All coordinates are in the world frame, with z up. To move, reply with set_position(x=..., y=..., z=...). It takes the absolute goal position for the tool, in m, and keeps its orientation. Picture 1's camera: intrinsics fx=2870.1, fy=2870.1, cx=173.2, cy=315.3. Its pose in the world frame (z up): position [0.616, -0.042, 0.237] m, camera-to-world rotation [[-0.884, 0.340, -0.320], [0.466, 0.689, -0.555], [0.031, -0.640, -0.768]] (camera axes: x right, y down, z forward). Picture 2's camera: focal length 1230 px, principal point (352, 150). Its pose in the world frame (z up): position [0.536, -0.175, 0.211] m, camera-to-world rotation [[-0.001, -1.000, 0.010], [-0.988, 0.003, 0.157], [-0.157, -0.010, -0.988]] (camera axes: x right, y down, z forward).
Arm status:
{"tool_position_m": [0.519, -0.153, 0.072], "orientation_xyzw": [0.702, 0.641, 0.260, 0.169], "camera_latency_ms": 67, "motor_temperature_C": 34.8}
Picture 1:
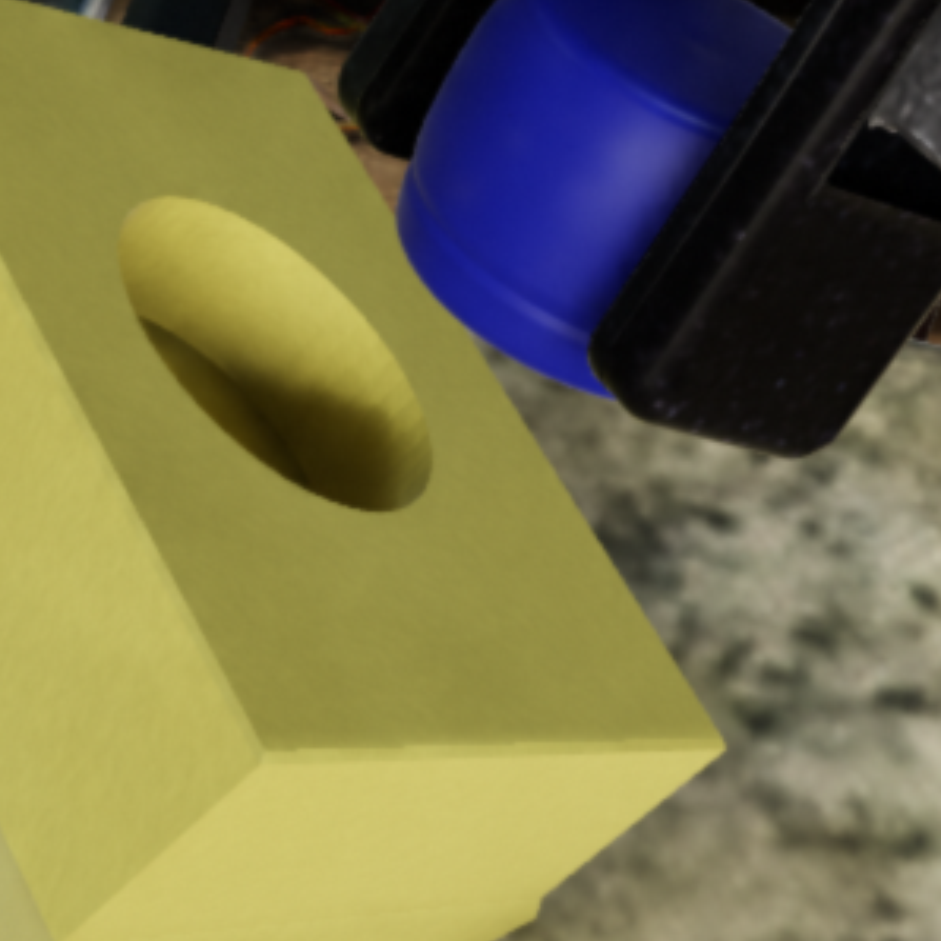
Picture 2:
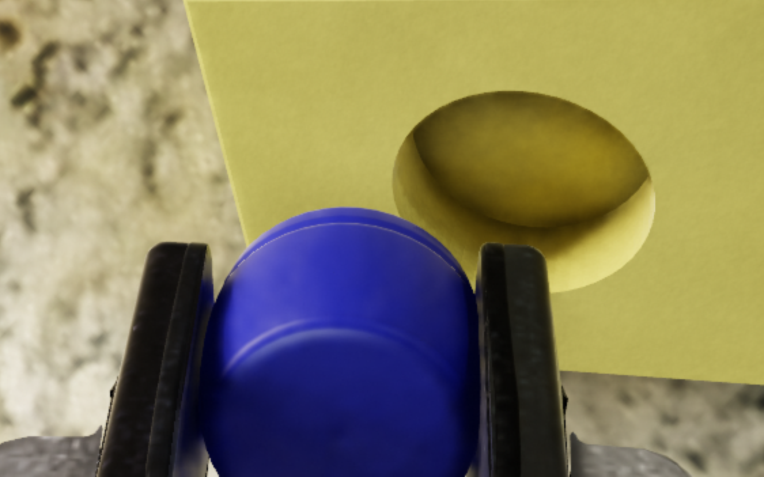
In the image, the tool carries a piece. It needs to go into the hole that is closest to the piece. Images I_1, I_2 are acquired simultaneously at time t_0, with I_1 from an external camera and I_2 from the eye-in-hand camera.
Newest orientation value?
[0.702, 0.641, 0.260, 0.169]
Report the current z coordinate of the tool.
0.072
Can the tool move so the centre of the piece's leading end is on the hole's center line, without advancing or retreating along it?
set_position(x=0.516, y=-0.170, z=0.072)
